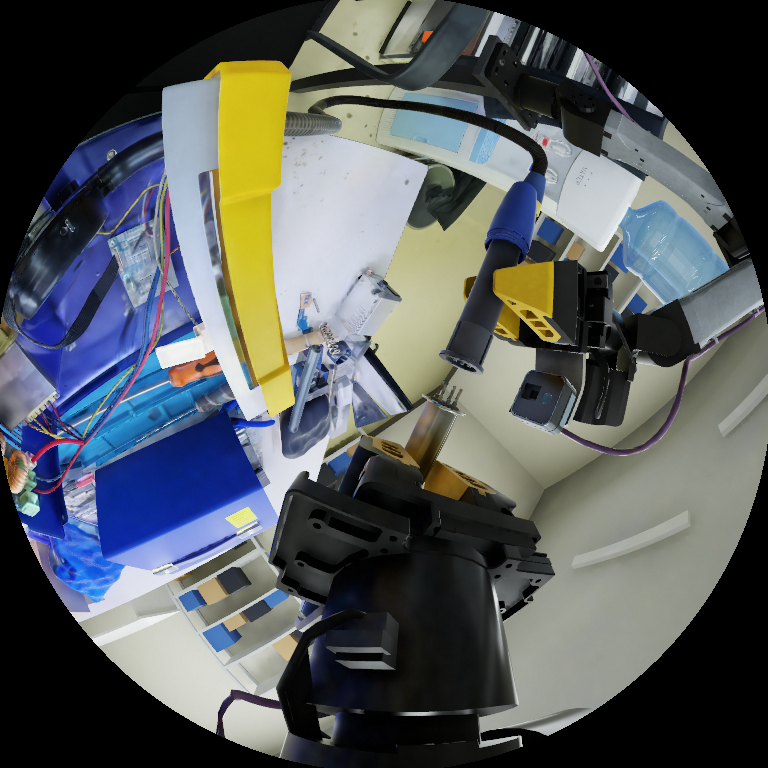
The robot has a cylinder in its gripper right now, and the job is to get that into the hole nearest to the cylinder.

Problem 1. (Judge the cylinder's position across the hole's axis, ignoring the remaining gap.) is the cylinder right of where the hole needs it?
yes

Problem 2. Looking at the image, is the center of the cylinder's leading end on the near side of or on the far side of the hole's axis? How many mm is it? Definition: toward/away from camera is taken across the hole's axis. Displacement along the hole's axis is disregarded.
Can't tell exactly from this view: probably between 13.0 mm to the near side and 2.0 mm to the far side. A closer look or another angle would help.

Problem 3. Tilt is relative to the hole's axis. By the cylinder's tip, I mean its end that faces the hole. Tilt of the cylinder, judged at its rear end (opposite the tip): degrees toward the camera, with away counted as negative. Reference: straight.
-5°

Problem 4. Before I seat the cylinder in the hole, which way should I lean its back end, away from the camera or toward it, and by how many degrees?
Toward the camera, by 5 degrees.

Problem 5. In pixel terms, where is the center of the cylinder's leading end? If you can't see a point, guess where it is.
(453, 384)

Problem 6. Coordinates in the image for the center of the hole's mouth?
(460, 364)

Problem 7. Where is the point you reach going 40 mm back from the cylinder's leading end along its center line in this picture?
(424, 444)

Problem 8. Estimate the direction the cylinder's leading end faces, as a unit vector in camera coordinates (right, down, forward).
[0.41, -0.91, -0.09]

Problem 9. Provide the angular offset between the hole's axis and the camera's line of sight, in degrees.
80°

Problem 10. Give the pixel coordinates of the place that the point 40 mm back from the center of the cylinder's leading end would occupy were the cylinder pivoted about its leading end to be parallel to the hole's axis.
(424, 445)

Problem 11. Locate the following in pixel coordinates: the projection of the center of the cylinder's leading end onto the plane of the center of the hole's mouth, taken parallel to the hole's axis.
(462, 363)

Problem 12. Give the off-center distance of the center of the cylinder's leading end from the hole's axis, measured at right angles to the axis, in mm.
4.8 mm
